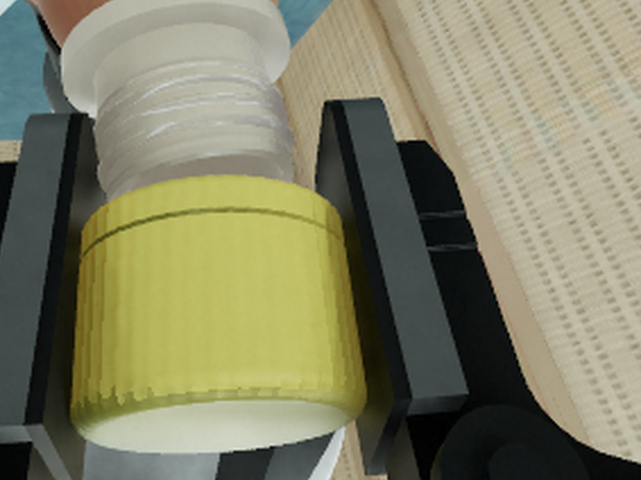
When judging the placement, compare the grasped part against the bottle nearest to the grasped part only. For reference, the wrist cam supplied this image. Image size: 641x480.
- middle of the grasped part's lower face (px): (212, 232)
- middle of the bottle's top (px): (203, 191)
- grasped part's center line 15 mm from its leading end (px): (218, 363)
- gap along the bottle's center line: 7.5 mm
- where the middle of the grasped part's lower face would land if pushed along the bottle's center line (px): (201, 174)
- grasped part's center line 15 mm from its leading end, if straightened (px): (239, 363)

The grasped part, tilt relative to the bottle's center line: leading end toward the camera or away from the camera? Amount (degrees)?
away, 5 degrees

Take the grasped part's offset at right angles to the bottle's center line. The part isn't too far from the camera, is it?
No, it isn't.

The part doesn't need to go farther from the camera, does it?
Yes, it does.
